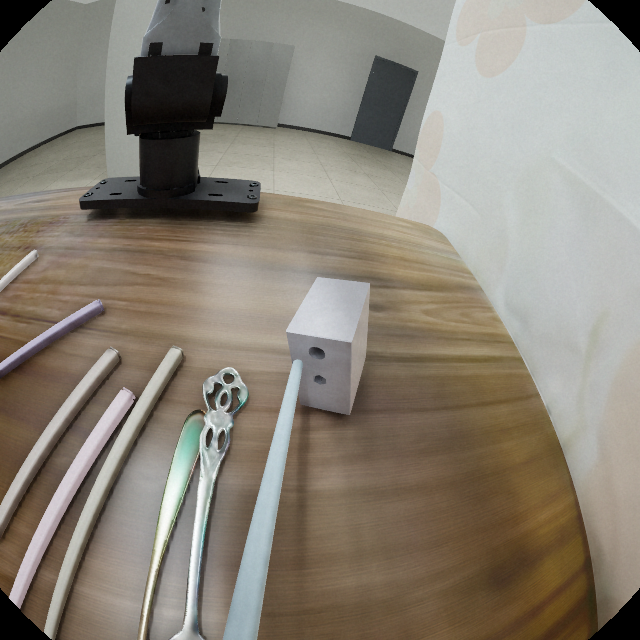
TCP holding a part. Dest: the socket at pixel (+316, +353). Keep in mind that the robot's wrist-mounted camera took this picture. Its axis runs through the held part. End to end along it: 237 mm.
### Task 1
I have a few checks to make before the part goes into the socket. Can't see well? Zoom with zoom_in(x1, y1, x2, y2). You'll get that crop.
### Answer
zoom_in(250, 330, 350, 430)
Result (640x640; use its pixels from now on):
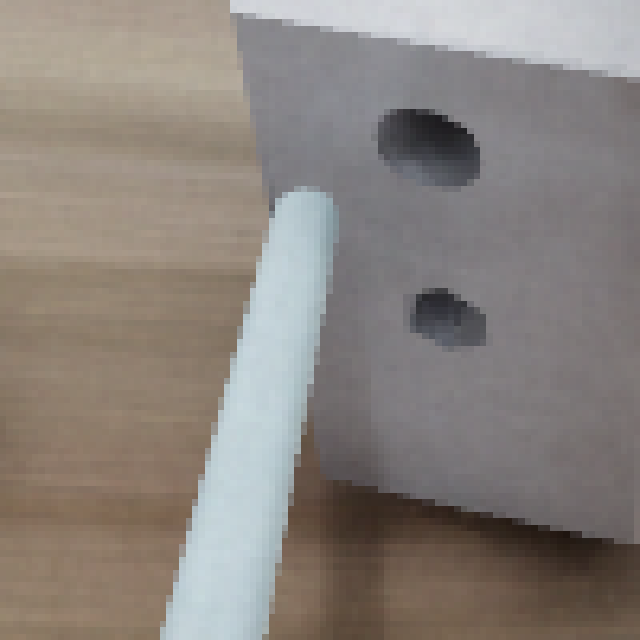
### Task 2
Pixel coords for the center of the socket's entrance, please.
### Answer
(427, 149)
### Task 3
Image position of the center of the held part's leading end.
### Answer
(308, 209)
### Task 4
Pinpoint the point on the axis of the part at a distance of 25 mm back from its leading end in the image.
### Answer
(251, 465)
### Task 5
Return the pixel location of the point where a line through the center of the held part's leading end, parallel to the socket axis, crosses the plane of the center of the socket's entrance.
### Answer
(332, 158)
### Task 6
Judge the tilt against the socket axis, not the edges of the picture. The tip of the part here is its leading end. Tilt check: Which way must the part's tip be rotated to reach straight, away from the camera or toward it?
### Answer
The tip must be rotated 19° toward the camera.
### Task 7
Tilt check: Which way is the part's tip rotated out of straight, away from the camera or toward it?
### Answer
The tip is rotated 19° away from the camera.
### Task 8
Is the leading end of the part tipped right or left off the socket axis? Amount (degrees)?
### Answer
left, 8°
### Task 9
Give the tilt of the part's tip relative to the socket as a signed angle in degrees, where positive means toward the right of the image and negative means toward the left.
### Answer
-8°
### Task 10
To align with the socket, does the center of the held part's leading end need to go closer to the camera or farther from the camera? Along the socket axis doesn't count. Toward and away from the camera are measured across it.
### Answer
closer
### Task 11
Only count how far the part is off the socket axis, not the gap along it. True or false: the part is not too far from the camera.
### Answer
False
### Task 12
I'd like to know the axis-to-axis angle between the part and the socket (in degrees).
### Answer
21°
